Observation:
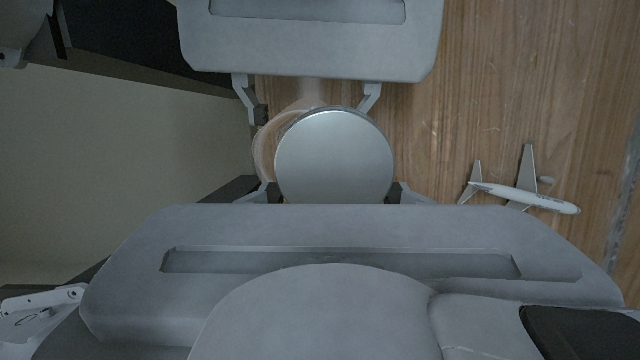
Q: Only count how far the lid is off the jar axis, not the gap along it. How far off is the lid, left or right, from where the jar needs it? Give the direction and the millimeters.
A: 27.0 mm right
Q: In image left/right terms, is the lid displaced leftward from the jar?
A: No
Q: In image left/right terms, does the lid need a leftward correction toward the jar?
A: Yes
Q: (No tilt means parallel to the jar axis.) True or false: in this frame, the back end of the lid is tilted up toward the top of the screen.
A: False
